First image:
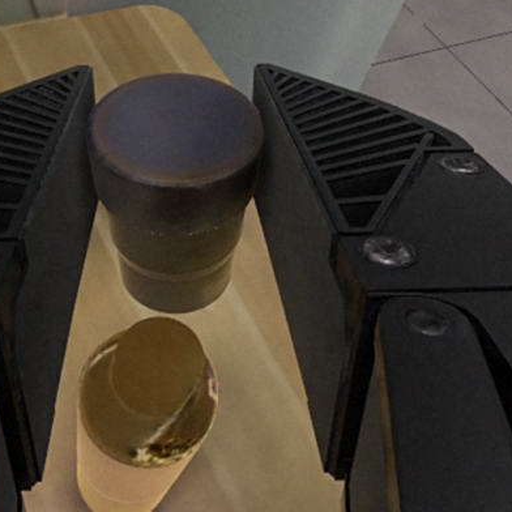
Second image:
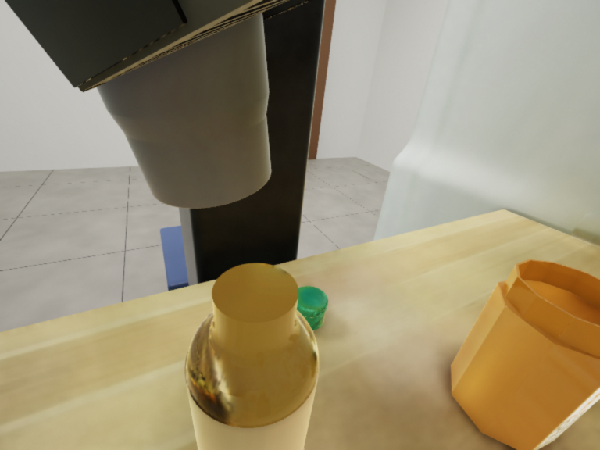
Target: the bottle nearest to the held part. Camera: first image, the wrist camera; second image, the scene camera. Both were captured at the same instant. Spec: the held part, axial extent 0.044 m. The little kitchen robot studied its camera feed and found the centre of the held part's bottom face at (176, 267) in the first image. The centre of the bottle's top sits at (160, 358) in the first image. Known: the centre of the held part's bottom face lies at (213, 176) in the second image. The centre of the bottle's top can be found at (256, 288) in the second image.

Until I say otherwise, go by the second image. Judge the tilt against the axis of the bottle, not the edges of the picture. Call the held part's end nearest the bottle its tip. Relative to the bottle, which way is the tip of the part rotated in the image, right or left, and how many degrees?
Right, 9 degrees
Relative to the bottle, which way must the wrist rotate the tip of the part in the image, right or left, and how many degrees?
Left, 9 degrees
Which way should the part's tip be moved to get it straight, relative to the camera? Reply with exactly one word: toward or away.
toward
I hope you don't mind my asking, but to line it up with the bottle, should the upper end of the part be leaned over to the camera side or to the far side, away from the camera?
Far side
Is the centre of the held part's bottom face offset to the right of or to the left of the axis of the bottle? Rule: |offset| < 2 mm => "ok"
left
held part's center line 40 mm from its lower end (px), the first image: (173, 141)
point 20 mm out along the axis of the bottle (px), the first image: (169, 329)
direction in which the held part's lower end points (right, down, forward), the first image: [-0.01, 0.68, 0.73]
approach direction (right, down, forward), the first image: [-0.16, 0.58, 0.80]
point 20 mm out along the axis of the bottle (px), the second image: (257, 229)
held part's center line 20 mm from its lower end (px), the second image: (189, 78)
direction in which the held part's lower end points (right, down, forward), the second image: [0.03, 0.79, 0.61]
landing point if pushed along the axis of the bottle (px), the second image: (220, 287)
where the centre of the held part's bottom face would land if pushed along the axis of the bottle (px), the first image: (159, 323)
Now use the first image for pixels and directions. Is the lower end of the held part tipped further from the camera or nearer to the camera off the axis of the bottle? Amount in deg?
nearer, 5°
